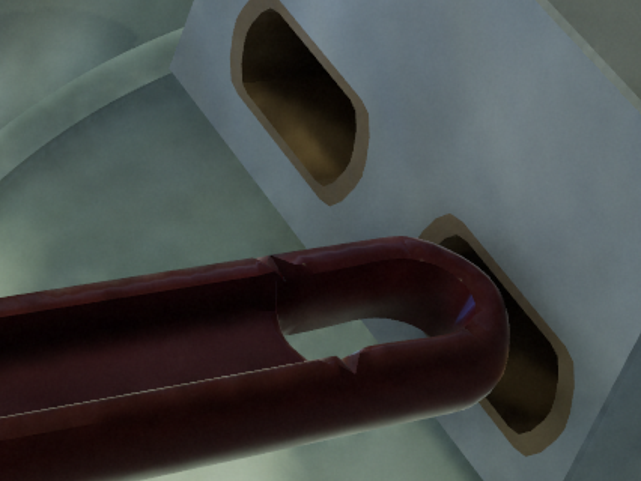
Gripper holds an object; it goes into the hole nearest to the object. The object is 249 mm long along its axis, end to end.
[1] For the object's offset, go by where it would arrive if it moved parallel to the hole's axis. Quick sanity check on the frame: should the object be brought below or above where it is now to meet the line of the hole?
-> Below
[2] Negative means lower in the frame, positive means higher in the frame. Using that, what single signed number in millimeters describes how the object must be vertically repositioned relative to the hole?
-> -2 mm
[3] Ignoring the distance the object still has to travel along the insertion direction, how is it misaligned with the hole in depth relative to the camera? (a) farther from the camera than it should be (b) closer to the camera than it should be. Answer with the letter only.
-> b
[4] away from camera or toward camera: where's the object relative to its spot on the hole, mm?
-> toward camera, 4 mm
